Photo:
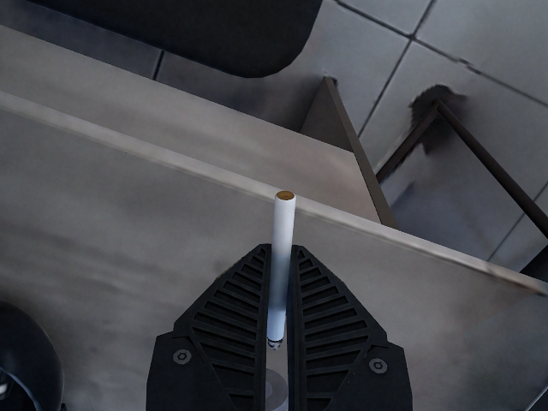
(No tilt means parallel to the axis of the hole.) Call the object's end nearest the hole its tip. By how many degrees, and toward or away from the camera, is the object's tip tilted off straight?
6 degrees, away from the camera.
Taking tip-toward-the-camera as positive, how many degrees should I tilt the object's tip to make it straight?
6 degrees
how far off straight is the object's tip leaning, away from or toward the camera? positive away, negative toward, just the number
+6°
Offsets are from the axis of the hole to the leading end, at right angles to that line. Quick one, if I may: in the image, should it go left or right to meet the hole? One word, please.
left
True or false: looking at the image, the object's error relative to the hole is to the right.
True
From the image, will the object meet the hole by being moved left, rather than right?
Yes
